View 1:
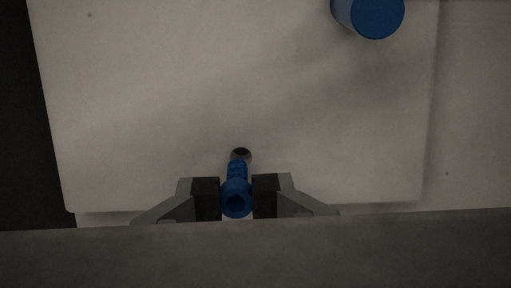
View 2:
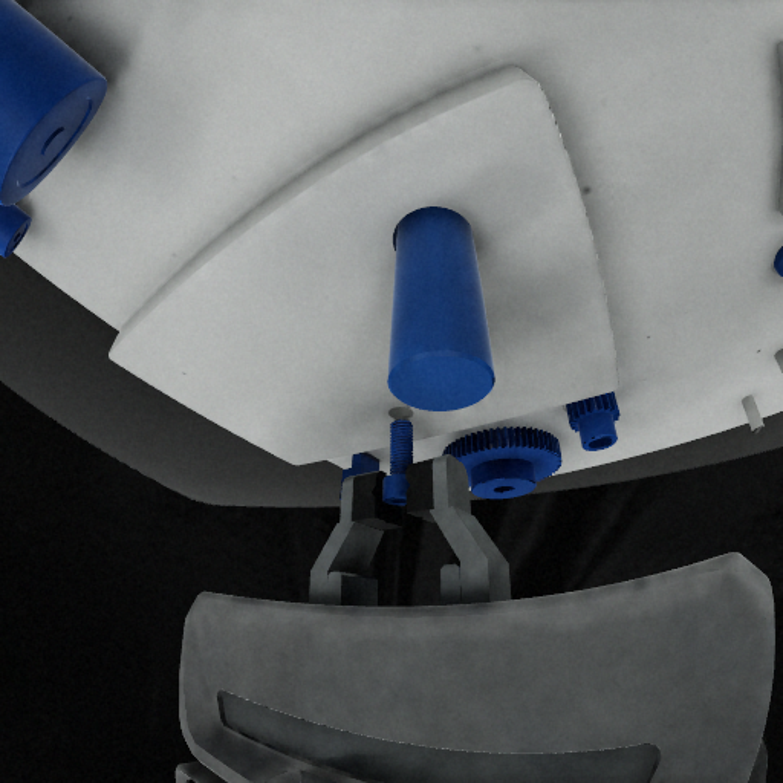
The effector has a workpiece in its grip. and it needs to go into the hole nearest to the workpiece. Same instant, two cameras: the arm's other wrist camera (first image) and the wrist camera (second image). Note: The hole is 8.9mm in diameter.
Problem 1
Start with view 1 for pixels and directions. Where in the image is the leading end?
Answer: (237, 167)

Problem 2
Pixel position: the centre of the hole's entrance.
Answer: (240, 157)

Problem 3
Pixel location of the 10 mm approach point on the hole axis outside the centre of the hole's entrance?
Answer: (240, 167)

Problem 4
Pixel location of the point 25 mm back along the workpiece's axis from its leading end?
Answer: (236, 199)

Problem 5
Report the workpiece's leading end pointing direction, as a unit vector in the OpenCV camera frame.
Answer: [-0.01, -0.41, 0.91]

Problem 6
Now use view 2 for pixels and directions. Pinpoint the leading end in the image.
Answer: (401, 424)

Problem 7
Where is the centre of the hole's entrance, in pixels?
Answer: (400, 413)

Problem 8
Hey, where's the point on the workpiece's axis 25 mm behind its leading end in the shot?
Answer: (402, 492)

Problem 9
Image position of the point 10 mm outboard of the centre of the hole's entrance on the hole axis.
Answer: (400, 439)

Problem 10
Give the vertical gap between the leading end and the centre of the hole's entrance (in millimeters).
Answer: 2.6 mm

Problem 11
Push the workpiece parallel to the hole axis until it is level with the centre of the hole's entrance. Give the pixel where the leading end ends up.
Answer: (401, 418)

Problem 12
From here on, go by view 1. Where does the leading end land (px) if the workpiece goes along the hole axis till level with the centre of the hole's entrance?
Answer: (237, 164)

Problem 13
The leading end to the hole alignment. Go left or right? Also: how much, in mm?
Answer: Right, 1.1 mm

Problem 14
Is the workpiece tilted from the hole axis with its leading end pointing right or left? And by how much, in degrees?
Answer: 0°

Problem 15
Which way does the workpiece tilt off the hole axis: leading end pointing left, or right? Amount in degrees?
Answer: 0°

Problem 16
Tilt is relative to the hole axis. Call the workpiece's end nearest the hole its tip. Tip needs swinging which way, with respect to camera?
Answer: Away from the camera.

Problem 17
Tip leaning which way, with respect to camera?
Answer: Toward the camera.

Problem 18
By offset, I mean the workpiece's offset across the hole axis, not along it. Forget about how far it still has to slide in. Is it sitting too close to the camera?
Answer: No

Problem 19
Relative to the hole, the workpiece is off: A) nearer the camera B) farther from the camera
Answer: B

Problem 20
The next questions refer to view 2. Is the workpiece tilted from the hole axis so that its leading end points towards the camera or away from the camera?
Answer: Towards

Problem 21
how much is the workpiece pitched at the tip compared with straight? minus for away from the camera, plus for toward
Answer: +3°

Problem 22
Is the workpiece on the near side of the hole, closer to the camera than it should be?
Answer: No

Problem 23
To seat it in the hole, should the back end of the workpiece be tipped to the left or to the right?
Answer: left
